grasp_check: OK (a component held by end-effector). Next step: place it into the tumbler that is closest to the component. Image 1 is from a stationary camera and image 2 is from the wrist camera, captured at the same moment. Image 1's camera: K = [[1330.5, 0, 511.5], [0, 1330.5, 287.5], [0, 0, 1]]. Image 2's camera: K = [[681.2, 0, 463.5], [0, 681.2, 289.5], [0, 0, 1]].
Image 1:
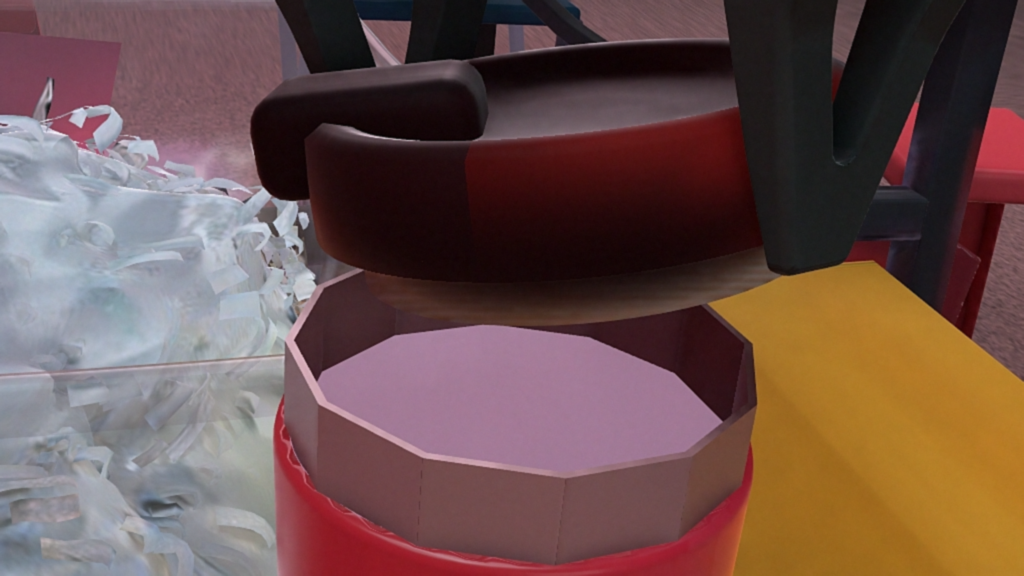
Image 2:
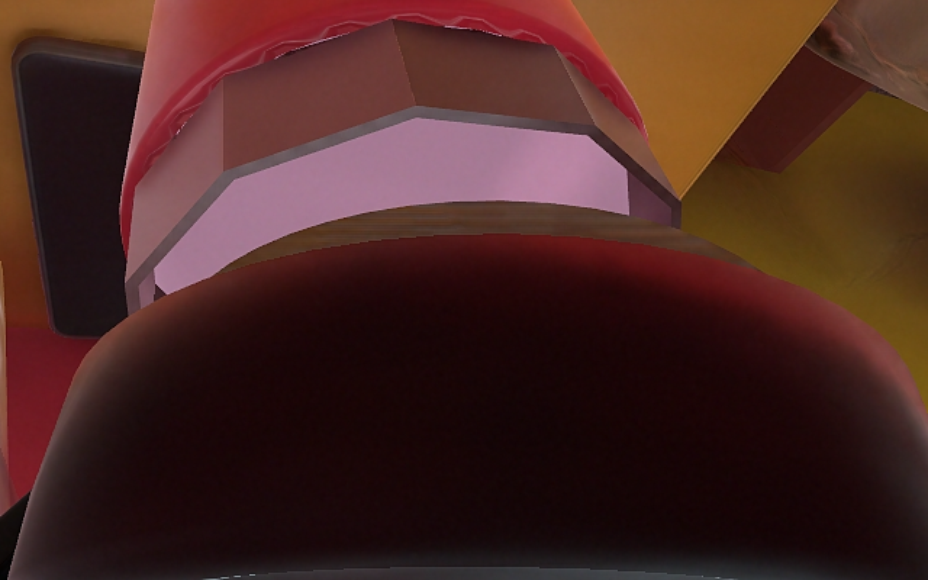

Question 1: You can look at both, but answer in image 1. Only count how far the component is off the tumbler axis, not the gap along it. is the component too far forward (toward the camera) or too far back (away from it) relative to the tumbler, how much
too far back, 2 mm
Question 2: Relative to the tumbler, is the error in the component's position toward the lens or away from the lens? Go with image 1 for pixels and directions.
Away from the lens
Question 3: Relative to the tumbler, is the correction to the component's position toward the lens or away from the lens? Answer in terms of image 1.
Toward the lens
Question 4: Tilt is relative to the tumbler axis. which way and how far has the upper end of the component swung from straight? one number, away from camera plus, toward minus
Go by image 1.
+8°
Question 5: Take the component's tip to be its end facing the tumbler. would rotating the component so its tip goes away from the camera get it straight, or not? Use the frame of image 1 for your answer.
yes
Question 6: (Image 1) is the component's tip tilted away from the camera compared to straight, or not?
no
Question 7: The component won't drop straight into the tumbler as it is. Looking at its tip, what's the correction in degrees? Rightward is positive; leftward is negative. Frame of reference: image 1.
-12°
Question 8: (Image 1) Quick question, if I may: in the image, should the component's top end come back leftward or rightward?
It should come back 12° rightward.
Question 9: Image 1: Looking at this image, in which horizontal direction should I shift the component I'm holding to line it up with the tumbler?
To the left.
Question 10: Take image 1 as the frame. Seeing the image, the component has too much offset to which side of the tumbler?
The right
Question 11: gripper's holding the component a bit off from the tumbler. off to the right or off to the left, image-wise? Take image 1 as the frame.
to the right
